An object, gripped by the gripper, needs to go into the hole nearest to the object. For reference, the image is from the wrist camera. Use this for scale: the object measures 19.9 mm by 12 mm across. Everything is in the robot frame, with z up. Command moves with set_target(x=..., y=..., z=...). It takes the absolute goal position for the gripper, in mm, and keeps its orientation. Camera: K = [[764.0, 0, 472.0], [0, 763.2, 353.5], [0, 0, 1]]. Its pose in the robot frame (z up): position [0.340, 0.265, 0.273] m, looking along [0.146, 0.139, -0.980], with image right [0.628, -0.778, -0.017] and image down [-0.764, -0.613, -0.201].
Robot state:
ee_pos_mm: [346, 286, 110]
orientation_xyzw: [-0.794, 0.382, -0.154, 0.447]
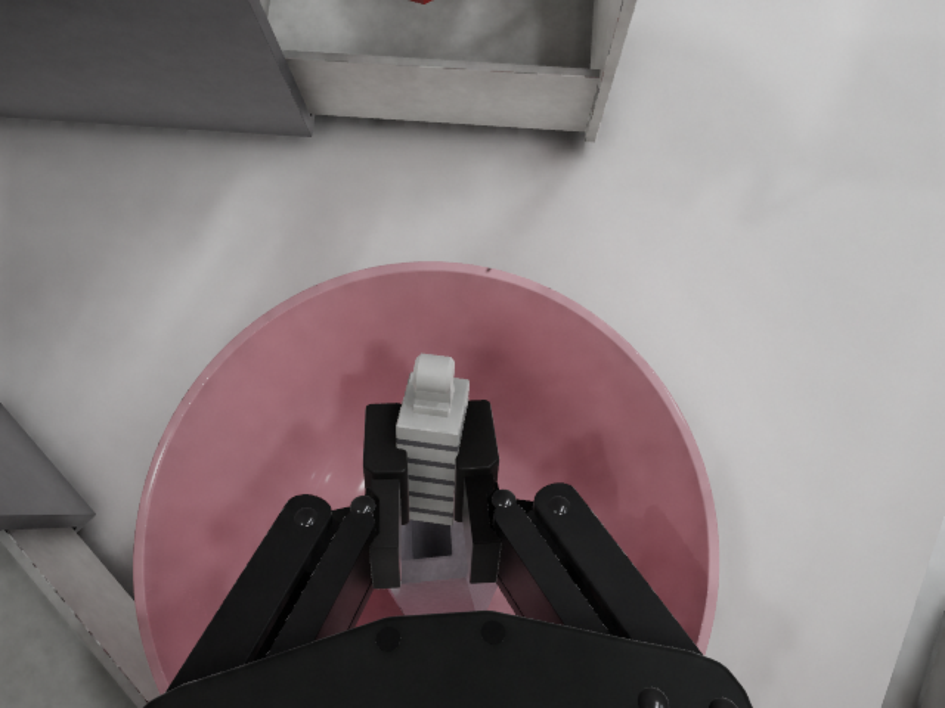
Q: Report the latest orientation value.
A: [-0.794, 0.382, -0.154, 0.447]
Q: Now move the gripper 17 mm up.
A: set_target(x=346, y=286, z=127)
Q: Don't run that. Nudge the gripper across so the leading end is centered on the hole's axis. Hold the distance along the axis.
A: set_target(x=346, y=296, z=107)
